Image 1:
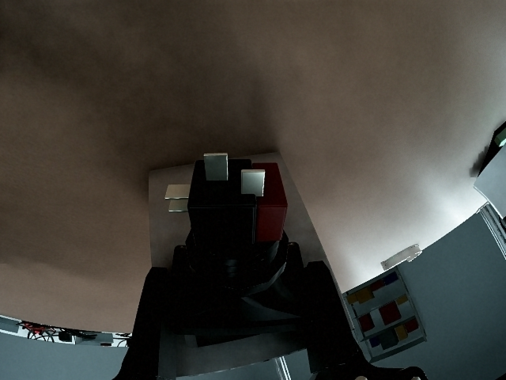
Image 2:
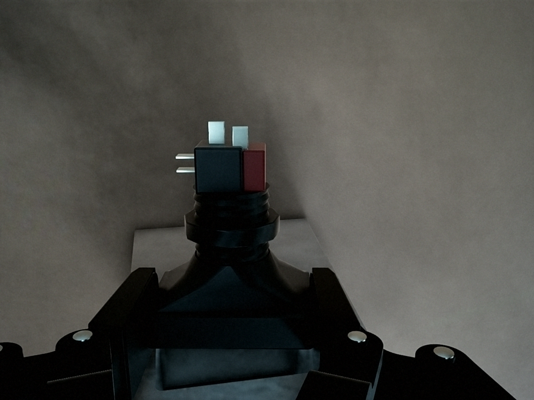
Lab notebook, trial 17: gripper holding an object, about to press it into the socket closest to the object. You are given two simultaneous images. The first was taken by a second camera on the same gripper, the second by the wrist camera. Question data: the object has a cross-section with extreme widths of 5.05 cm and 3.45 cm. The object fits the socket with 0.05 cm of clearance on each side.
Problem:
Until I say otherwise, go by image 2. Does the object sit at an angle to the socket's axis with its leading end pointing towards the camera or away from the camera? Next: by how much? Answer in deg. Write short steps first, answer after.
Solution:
Leading end at [234, 321]
50 mm back along its center line: [231, 171]
If it were straight, that would be at [233, 181]
The difference has a component of 12.8 px away from the camera
At about 1.36 px/mm, that's 12.8 / 1.36 = 9.4 mm
Its back end leans asin(9.4 / 50) = 11° that way, so its leading end points towards the camera
Answer: 11° towards

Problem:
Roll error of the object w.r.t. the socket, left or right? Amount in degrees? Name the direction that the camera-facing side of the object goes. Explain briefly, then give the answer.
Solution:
Across its leading end, its midline runs from [156, 320] to [311, 321]
Matched to the socket, that would run from [154, 328] to [309, 314]
So it's rolled about 11° left
Answer: 11° left

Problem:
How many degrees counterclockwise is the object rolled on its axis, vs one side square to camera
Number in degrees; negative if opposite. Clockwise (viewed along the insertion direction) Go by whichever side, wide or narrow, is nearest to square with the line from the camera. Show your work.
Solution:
Across its leading end, its midline runs from [156, 320] to [311, 321]
Square to the camera, that would run from [155, 324] to [310, 318]
So it's rolled about 5° clockwise
Answer: -5

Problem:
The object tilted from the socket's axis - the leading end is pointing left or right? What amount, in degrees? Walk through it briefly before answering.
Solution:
Leading end at [234, 321]
50 mm back along its center line: [231, 171]
If it were straight, that would be at [233, 181]
The difference has a component of 2.1 px left
At about 3.44 px/mm, that's 2.1 / 3.44 = 0.6 mm
Its back end leans asin(0.6 / 50) = 1° that way, so its leading end points right
Answer: 1° right
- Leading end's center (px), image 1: [238, 294]
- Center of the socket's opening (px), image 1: [238, 297]
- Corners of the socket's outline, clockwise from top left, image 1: [173, 270], [282, 249], [306, 320], [187, 349]
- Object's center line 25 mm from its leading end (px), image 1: [237, 262]
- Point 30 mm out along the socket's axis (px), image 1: [240, 277]
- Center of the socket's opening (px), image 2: [234, 340]
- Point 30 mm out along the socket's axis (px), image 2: [234, 265]
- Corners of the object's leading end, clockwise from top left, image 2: [167, 297], [308, 297], [315, 351], [143, 350]
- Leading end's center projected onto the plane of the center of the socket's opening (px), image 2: [234, 341]
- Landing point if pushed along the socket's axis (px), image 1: [238, 298]

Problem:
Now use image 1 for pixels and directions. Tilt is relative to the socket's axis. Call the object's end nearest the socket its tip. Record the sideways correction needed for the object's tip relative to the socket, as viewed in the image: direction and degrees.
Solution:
Left, 2°

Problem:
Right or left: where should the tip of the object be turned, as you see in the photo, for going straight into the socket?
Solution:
left
